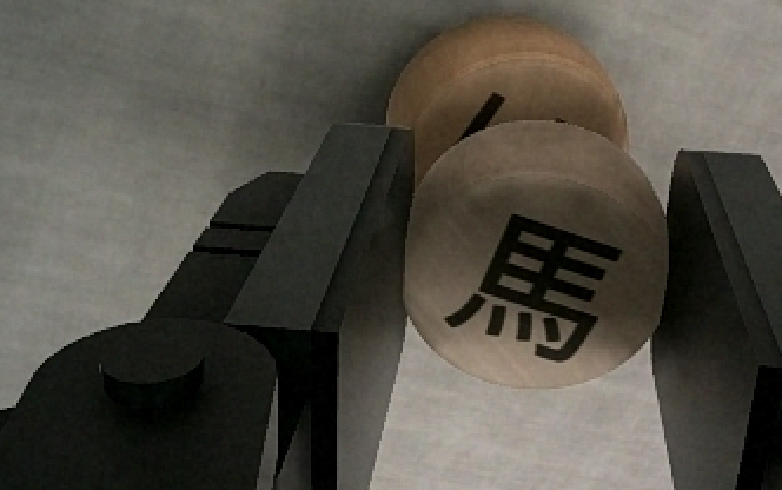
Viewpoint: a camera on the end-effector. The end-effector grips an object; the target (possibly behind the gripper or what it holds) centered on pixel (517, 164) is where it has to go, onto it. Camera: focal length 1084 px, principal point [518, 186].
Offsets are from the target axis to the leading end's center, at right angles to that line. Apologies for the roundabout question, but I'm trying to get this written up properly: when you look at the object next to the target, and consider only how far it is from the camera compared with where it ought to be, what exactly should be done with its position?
Move it closer to the camera

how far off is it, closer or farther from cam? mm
farther, 2.6 mm

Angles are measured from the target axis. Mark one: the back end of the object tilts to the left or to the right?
left

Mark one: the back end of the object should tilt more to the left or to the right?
right

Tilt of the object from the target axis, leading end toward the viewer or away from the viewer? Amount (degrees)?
7° away

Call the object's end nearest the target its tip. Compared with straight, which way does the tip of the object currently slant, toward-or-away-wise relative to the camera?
Away from the camera

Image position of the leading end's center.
[536, 226]

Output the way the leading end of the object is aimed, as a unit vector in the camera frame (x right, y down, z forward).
[0.03, -0.51, 0.86]

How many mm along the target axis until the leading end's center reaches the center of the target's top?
7.4 mm

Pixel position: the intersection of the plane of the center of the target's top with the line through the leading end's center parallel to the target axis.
[519, 186]
